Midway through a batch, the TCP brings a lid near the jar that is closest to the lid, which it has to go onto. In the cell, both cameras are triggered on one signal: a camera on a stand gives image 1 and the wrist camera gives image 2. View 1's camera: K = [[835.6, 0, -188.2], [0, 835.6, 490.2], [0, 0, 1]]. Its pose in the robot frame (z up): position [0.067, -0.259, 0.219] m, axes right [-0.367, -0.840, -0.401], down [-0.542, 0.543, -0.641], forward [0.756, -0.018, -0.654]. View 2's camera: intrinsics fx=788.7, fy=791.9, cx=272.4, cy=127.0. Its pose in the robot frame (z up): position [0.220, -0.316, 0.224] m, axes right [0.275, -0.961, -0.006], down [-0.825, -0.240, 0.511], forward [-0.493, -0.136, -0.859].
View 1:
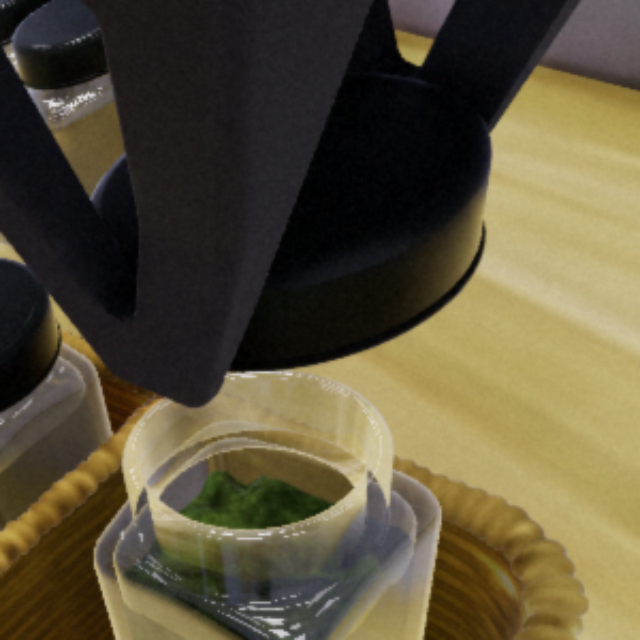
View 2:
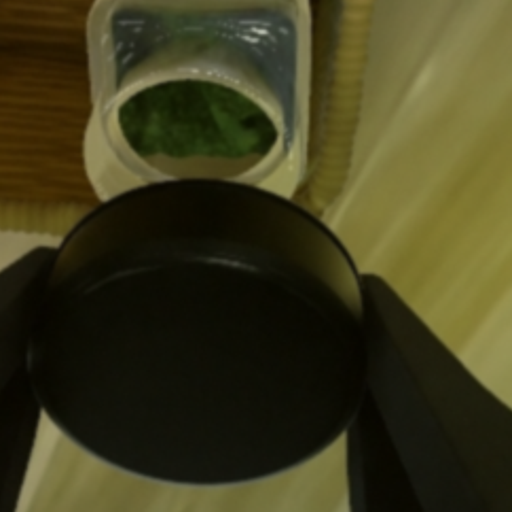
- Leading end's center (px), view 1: (271, 258)
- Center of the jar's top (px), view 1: (247, 446)
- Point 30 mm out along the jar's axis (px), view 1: (234, 294)
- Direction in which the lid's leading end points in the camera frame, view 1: [0.40, 0.64, 0.65]
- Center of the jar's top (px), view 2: (191, 163)
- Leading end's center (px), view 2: (206, 307)
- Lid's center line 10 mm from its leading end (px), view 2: (199, 363)
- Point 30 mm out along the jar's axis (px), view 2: (171, 282)
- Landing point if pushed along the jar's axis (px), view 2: (220, 174)
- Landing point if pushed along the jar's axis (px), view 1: (280, 430)
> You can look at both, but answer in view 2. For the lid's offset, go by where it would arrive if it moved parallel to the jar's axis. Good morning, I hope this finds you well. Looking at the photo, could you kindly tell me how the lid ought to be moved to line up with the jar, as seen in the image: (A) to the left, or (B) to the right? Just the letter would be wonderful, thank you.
A
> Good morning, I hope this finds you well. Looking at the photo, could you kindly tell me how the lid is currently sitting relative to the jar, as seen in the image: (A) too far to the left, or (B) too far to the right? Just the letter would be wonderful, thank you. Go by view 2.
B
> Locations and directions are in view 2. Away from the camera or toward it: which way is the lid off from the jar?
away
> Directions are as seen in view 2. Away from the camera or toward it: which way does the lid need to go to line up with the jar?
toward
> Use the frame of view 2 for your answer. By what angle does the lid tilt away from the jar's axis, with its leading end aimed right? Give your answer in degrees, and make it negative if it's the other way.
0
